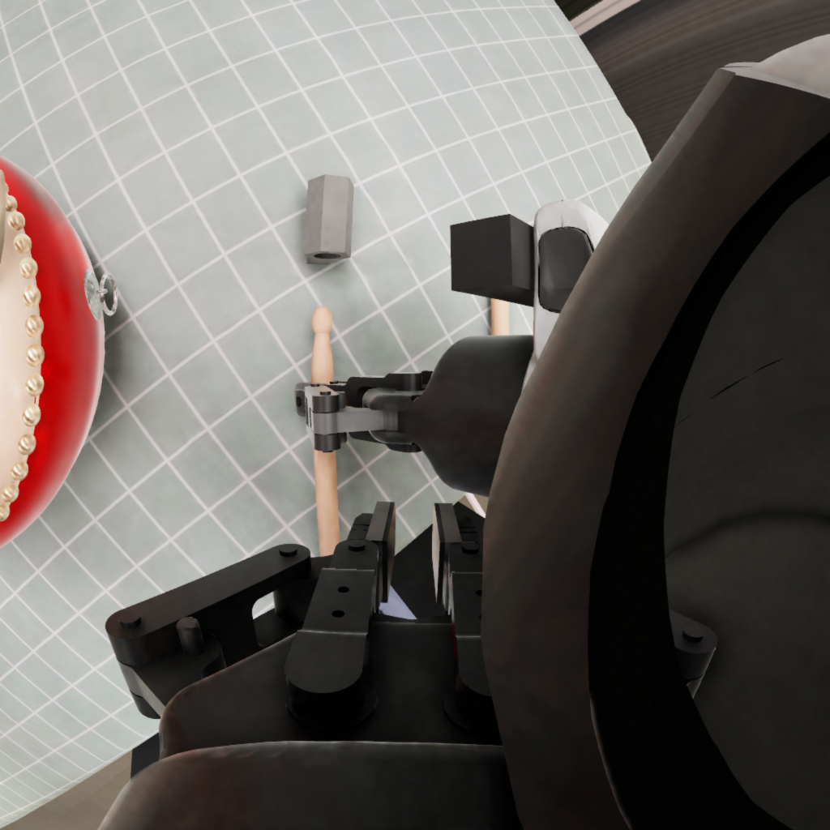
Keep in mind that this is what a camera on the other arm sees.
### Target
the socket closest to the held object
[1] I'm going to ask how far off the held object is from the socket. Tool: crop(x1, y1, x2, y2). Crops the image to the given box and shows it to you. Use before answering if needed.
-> crop(250, 200, 450, 400)
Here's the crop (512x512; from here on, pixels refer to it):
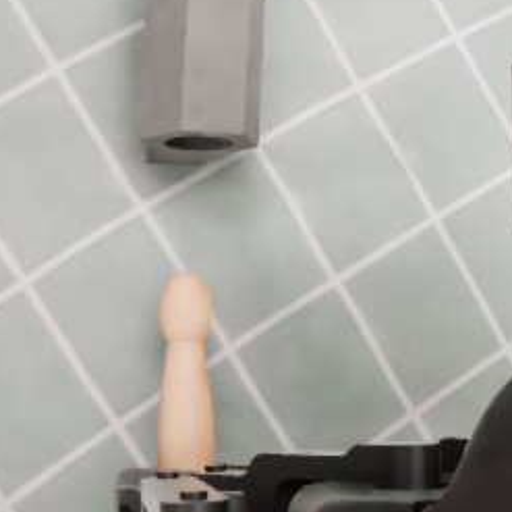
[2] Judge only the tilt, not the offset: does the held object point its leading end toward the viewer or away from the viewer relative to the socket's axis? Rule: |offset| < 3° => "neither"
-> neither
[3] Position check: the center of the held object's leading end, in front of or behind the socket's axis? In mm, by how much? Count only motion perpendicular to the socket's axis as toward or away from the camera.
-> Hard to tell from this view: probably between 6.0 mm in front and 6.0 mm behind. I'd look again from closer, or from another side.
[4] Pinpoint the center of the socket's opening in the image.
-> [199, 143]
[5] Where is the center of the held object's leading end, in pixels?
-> [185, 272]
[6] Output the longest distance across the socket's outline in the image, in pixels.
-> 70
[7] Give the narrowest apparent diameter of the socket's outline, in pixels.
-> 14
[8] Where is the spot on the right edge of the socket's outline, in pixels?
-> [234, 144]
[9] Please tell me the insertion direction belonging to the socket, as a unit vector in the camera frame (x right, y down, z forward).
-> [0.02, -0.99, -0.16]
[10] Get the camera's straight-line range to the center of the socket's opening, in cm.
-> 29.1 cm
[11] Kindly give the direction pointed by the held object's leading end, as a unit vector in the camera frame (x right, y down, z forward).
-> [0.01, -0.99, -0.17]
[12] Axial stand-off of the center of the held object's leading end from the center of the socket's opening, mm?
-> 33.8 mm
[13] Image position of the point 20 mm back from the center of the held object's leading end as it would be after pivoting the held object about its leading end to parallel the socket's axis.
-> [183, 349]
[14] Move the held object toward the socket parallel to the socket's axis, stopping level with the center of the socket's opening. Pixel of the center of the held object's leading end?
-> [189, 144]
